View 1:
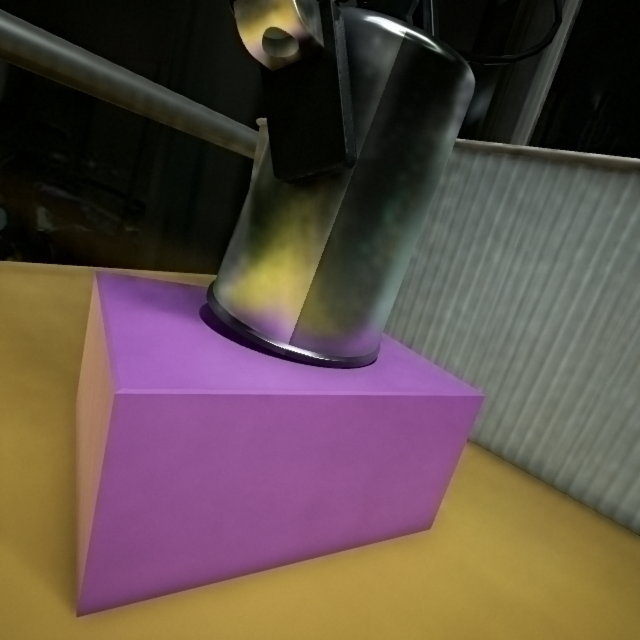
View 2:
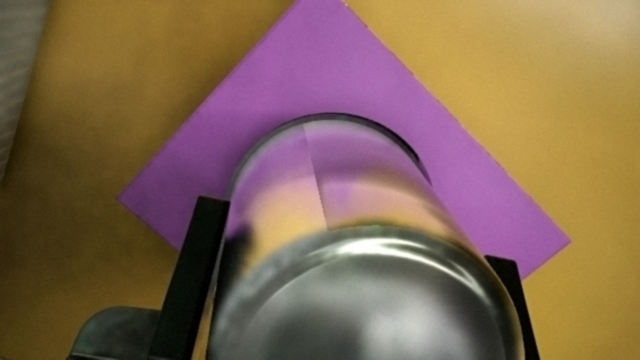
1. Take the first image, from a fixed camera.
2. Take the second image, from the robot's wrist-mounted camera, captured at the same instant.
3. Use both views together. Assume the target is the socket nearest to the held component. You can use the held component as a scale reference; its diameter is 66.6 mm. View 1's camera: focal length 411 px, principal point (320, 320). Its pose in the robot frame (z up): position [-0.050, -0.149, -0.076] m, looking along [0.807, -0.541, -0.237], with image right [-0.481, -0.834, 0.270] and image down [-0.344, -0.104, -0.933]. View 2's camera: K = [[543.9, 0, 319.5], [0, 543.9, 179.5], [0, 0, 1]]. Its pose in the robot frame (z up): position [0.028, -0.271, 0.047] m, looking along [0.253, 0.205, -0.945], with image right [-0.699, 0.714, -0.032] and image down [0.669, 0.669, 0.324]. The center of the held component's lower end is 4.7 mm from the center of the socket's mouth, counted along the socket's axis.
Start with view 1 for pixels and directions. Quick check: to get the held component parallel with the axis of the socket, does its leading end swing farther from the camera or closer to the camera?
closer
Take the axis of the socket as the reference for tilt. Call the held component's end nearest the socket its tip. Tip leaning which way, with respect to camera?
Away from the camera.
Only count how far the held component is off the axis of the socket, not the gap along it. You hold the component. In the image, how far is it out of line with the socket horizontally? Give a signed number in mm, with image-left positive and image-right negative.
-0.6 mm
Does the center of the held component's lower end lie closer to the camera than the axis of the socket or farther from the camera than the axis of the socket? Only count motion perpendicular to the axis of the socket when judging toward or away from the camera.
farther
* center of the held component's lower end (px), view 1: (295, 317)
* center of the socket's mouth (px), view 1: (291, 329)
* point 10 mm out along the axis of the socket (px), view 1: (297, 304)
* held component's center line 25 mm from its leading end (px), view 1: (319, 255)
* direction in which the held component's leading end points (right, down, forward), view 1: [-0.35, 0.87, 0.34]
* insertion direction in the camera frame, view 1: [-0.27, 0.93, 0.24]
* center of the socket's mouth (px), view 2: (331, 213)
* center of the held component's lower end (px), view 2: (328, 218)
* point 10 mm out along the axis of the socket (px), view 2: (331, 226)
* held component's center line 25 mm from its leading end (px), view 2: (335, 244)
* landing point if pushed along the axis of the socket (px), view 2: (329, 212)
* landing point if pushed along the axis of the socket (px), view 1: (292, 329)
